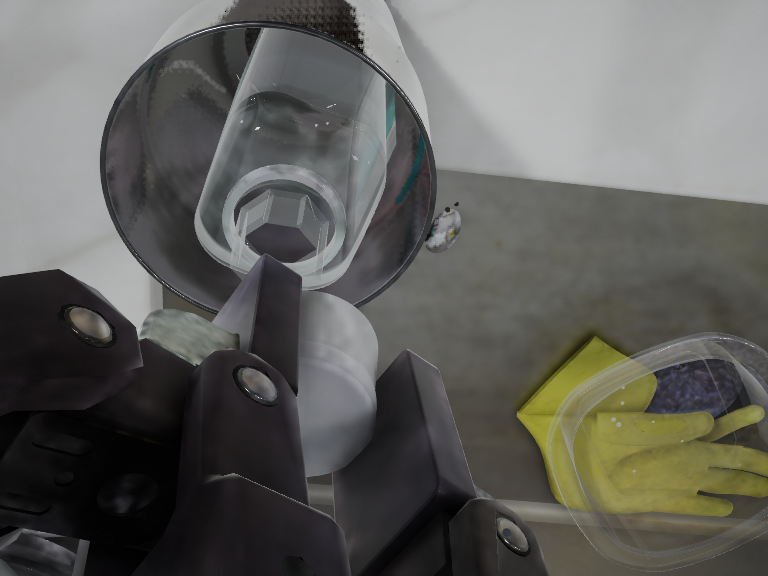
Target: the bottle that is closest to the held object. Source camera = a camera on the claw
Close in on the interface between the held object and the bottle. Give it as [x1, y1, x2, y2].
[110, 190, 410, 490]
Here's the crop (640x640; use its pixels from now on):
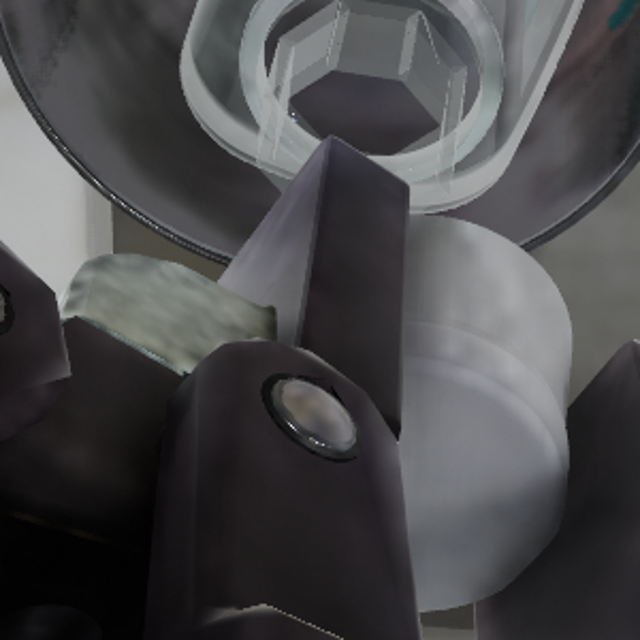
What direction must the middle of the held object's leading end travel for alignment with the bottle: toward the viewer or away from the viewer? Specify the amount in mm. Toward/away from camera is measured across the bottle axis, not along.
3.7 mm toward
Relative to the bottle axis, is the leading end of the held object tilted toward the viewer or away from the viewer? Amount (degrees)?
0 degrees
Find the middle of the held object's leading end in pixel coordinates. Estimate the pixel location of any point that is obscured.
[425, 335]
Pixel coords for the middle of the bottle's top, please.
[357, 146]
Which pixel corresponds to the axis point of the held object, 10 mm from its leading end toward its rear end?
[412, 416]
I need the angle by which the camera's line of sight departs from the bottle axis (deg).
32
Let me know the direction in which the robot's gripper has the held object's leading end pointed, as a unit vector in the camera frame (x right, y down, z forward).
[0.02, -0.54, 0.84]
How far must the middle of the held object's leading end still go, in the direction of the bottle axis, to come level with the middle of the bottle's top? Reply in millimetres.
20.4 mm
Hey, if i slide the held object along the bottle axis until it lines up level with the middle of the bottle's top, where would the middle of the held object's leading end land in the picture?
[441, 195]
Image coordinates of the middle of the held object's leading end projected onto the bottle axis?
[330, 283]
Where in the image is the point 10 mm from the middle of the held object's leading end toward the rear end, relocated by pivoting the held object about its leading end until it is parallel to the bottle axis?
[415, 417]
